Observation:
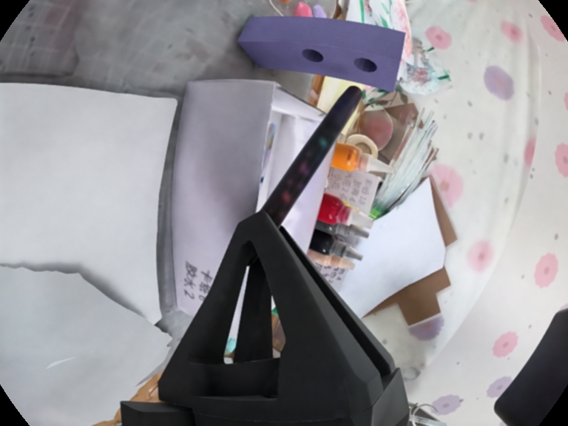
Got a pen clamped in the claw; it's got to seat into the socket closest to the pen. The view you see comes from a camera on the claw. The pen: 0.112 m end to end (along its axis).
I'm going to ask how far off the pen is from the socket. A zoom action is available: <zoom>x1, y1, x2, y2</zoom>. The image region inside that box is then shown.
<zoom>280, 40, 410, 170</zoom>
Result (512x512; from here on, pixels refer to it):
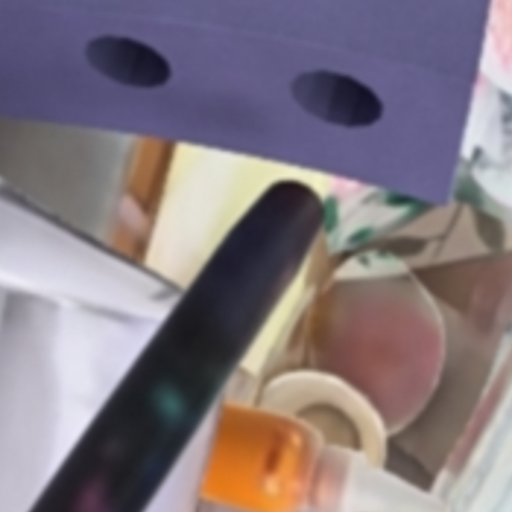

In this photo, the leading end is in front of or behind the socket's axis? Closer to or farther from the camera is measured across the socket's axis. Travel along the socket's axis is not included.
Behind

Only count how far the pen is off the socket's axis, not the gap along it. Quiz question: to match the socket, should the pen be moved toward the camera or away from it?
Toward it

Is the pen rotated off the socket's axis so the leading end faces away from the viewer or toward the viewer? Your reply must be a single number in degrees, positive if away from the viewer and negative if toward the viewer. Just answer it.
14.9

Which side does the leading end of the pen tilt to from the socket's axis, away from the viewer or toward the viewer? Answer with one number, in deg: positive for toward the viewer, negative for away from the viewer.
-14.9

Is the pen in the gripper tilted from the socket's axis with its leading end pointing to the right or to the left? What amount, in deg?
12.6 deg right

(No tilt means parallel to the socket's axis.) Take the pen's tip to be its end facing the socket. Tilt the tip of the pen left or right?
Left

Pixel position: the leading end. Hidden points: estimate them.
[302, 196]

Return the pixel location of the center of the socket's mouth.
[336, 99]

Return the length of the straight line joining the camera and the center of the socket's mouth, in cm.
14.4 cm

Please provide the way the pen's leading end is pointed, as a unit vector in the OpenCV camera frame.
[0.55, -0.83, 0.10]

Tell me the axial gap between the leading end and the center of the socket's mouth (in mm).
16.5

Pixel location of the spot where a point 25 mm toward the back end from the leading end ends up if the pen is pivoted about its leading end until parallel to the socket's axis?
[256, 345]

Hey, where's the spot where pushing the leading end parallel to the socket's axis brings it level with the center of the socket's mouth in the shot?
[327, 110]

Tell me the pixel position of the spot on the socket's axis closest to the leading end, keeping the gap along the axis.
[311, 187]
